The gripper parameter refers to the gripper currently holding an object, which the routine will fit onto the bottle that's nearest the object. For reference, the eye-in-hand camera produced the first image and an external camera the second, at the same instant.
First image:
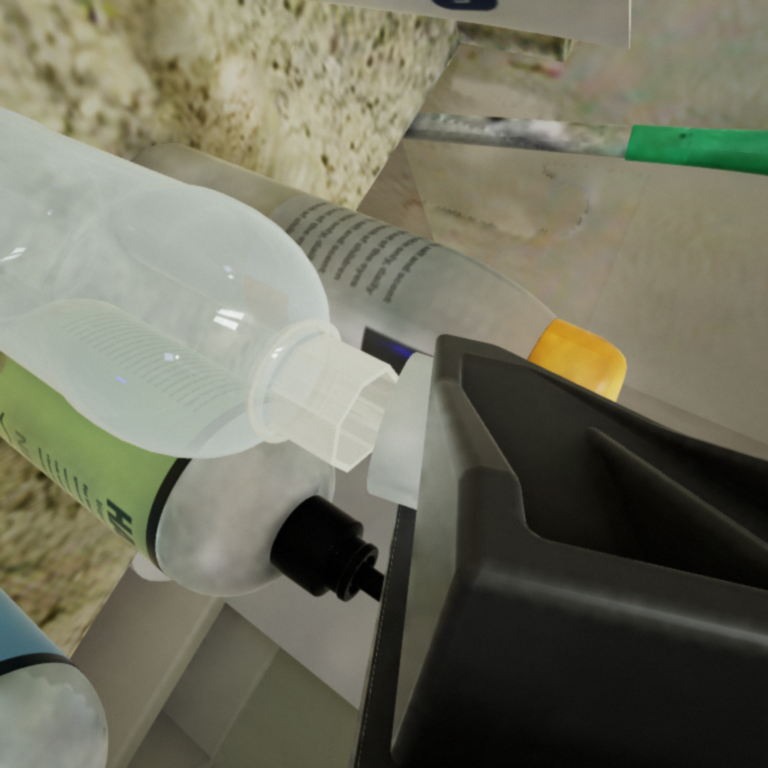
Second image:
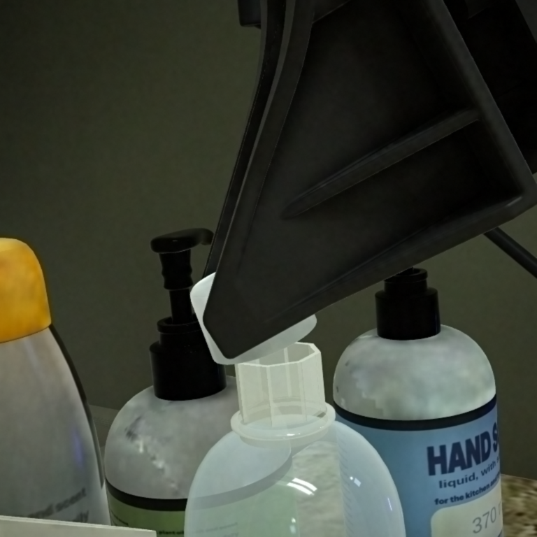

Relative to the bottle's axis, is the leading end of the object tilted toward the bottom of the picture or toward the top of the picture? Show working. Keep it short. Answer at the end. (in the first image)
Leading end at (393,422)
10 mm back along its center line: (442,438)
If it were straight, that would be at (437,445)
The difference has a component of 8.6 px toward the top of the picture
At about 5.25 px/mm, that's 8.6 / 5.25 = 1.6 mm
Its tail end leans asin(1.6 / 10) = 9° that way, so its leading end points toward the bottom of the picture
So: down
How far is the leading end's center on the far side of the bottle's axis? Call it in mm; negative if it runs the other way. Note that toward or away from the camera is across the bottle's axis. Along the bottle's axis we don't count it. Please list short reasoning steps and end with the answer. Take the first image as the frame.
The first image: leading end at (393,422), bottle at (368,419)
The second image: leading end at (265,339), bottle at (276,353)
Let g be the gap along the axis, d the offset away from the first image's camera, and s the offset downward in the first image
s ≈ -1.9 mm
In the first image it looks 4.7 mm out along the axis: 0.92 g + 0.39 d = 4.7
In the second image it looks -2.6 mm across the axis (right is positive): -0.85 d + 0.53 s = -2.6
Solving: g = 4.3 mm, d = 1.9 mm
So: 1.9
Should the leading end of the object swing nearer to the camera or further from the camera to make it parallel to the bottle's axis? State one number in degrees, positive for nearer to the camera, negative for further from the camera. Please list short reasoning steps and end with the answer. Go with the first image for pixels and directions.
If it were straight, the object would be seen about 70° from end-on
It's seen about 82° from end-on
Its tail end leans 82 - 70 = 12° further from the camera, so its leading end points nearer to the camera
So: -12
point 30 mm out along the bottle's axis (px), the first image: (507,495)
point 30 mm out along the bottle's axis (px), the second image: (265,241)
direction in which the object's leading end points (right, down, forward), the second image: [0.35, 0.92, 0.20]
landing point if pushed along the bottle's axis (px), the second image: (266,355)
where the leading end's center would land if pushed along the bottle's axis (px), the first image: (375,412)
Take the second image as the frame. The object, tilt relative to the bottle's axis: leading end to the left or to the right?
right
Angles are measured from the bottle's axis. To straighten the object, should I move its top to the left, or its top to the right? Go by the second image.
Top to the right
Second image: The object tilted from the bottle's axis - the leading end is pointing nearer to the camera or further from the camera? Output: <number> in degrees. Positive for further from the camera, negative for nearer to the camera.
2
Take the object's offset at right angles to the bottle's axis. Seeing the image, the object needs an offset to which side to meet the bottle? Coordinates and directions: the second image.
The right
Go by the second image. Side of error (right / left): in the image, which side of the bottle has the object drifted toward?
Left
